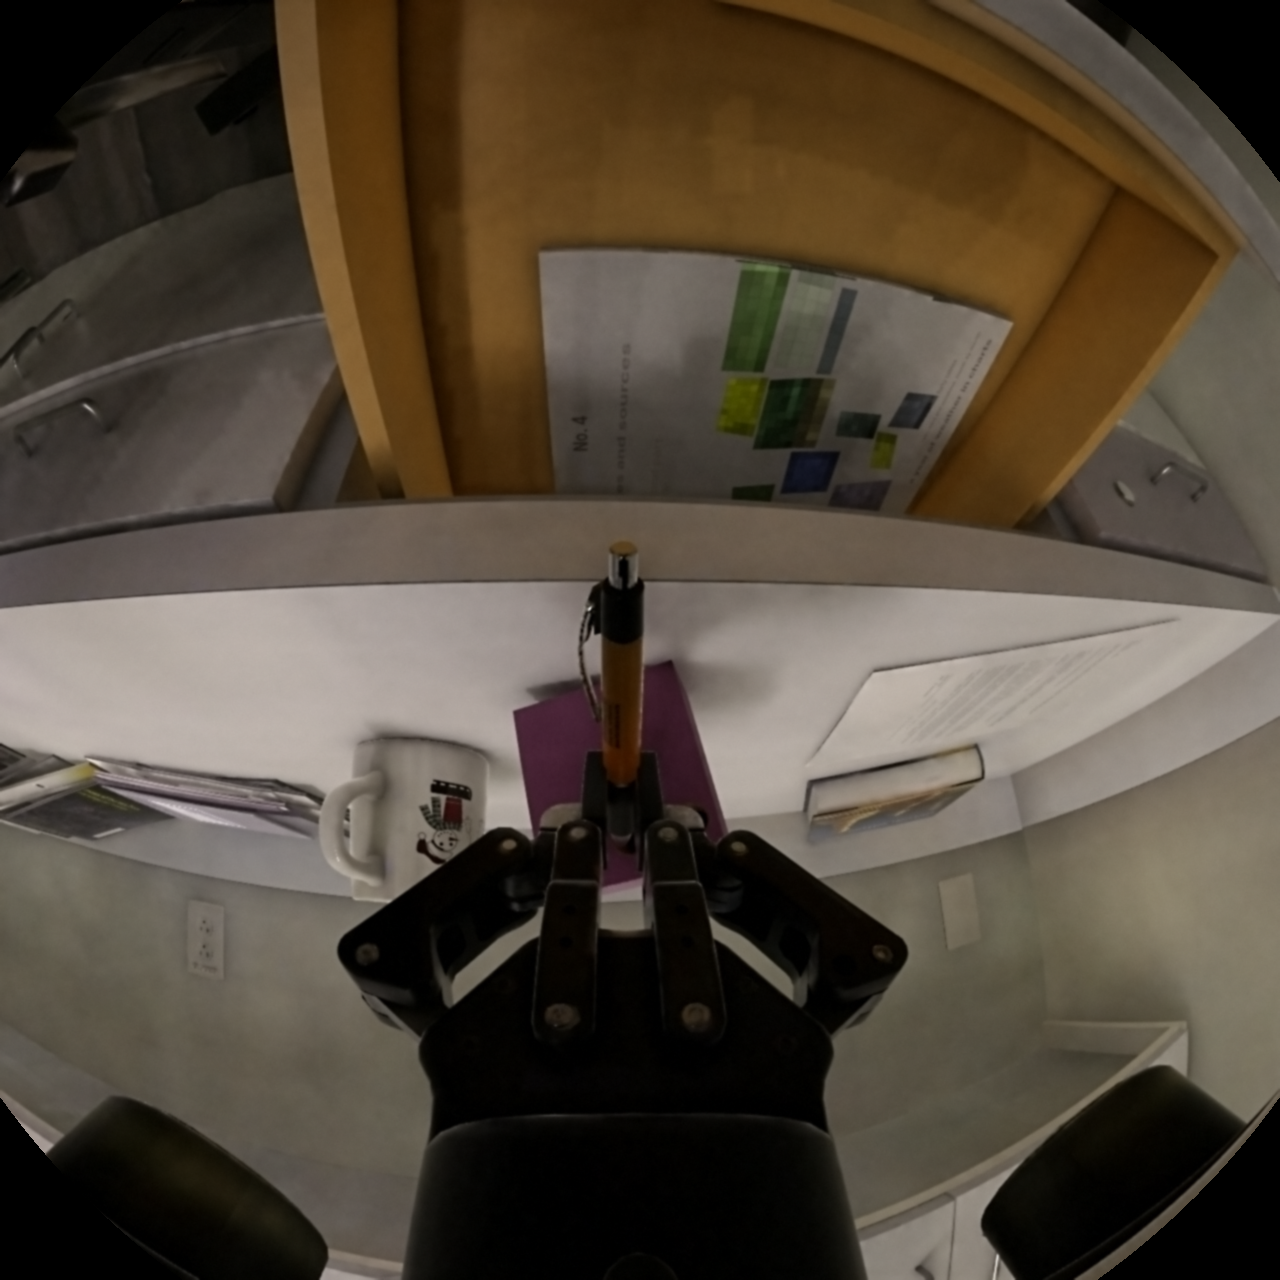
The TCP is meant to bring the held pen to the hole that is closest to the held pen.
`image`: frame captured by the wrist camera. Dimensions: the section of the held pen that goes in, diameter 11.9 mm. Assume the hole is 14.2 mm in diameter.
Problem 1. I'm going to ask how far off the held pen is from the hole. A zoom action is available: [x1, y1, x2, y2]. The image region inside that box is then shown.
[520, 790, 650, 920]
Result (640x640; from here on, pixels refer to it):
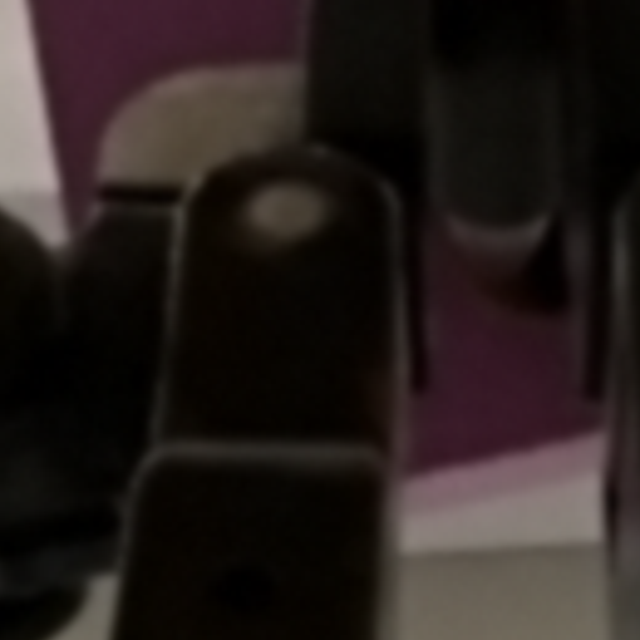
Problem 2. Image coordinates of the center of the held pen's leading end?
(497, 262)
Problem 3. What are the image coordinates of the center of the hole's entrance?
(538, 233)
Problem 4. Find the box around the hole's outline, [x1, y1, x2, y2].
[457, 151, 619, 314]
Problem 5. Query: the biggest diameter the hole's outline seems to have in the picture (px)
165 px
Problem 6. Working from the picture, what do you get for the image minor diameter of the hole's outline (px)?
160 px
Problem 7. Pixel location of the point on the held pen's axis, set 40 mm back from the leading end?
(498, 11)
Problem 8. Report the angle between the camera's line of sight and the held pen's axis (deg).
27°
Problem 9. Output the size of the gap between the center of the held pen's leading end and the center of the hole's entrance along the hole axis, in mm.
4.1 mm
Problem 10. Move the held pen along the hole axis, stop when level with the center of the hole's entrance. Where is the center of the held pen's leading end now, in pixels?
(510, 267)
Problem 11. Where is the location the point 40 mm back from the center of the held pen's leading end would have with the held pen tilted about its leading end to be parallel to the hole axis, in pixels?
(345, 210)
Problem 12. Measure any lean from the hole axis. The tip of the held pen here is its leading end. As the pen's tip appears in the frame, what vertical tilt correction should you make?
Tip tilted up
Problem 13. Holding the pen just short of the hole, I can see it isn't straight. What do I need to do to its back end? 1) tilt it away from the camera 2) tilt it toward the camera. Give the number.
1
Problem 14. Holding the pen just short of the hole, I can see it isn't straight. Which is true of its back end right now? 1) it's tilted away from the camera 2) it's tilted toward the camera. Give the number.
2
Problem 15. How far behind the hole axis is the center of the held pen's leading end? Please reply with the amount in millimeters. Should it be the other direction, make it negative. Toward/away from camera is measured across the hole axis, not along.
1.2
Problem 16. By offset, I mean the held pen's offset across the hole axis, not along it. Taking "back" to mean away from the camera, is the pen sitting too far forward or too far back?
too far back
